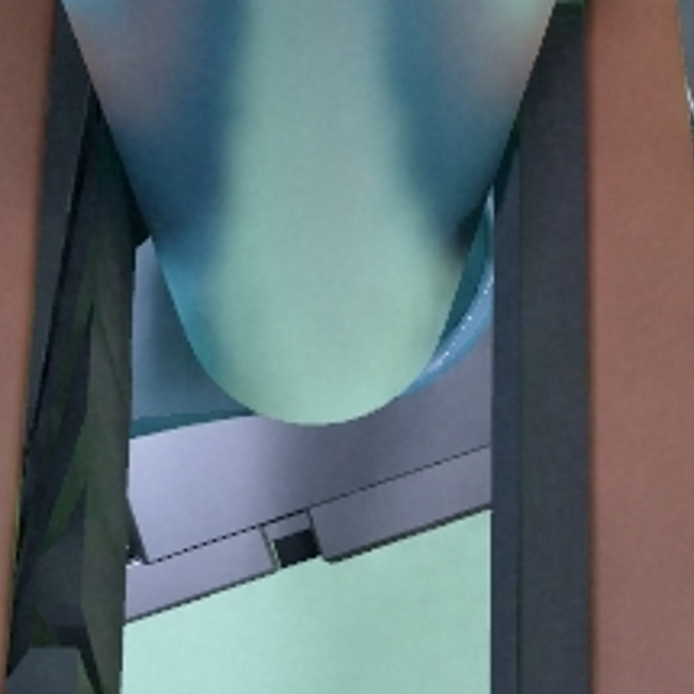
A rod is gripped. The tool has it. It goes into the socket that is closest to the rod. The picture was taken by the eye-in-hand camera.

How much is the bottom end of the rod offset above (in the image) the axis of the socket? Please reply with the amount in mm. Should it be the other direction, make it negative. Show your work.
Leading end at (314, 294), socket at (344, 237)
Gap along the axis ≈ 6.2 mm
Pushed straight in, it lands at (314, 289)
Its miss has a component of 52.3 px down in the image
Scale that way ≈ 14.71 px/mm
Offset = 52.3 / 14.71 = 3.6 mm
Answer: -3.6

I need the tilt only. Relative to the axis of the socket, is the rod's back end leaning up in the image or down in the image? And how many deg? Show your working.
Leading end at (314, 294)
50 mm back along its center line: (312, 96)
If it were straight, that would be at (313, 345)
The difference has a component of 247.8 px up in the image
At about 20.95 px/mm, that's 247.8 / 20.95 = 11.8 mm
Its back end leans asin(11.8 / 50) = 14° that way, so its leading end points down in the image
Answer: up, 14°

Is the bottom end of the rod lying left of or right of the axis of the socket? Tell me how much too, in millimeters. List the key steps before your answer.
Leading end at (314, 294), socket at (344, 237)
Gap along the axis ≈ 6.2 mm
Pushed straight in, it lands at (314, 289)
Its miss has a component of 29.3 px left
Scale that way ≈ 14.69 px/mm
Offset = 29.3 / 14.69 = 2.0 mm
Answer: left, 2.0 mm
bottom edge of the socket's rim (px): (344, 381)
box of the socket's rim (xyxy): [202, 95, 485, 379]
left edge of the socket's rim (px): (200, 237)
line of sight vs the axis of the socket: 2°
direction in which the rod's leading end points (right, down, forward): [-0.04, 0.27, 0.96]
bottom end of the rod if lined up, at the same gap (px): (345, 239)
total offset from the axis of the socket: 4.1 mm
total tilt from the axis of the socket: 14°
